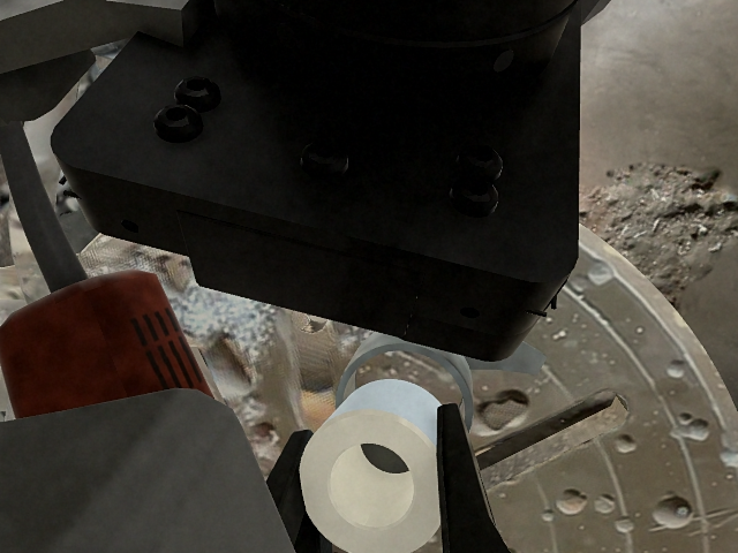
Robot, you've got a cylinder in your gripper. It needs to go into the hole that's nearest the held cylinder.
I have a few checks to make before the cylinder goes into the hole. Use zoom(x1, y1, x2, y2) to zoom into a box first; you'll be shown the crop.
zoom(250, 300, 500, 550)
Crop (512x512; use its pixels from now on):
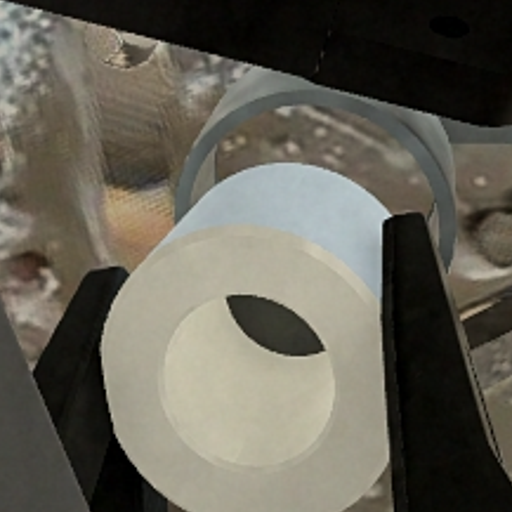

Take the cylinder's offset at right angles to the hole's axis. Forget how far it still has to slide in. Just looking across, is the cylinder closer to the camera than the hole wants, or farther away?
farther away

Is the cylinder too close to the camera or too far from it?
Too far

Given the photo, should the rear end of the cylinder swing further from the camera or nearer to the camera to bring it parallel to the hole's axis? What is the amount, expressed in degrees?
6° further

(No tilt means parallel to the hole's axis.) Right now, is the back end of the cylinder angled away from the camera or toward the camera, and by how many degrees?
Toward the camera, 6 degrees
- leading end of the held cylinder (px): [293, 284]
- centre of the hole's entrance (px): [311, 225]
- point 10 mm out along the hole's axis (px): [304, 257]
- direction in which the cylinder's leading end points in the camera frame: [0.20, -0.04, 0.98]
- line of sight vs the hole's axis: 24°
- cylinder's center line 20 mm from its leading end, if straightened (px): [274, 360]
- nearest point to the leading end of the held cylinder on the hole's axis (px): [309, 236]
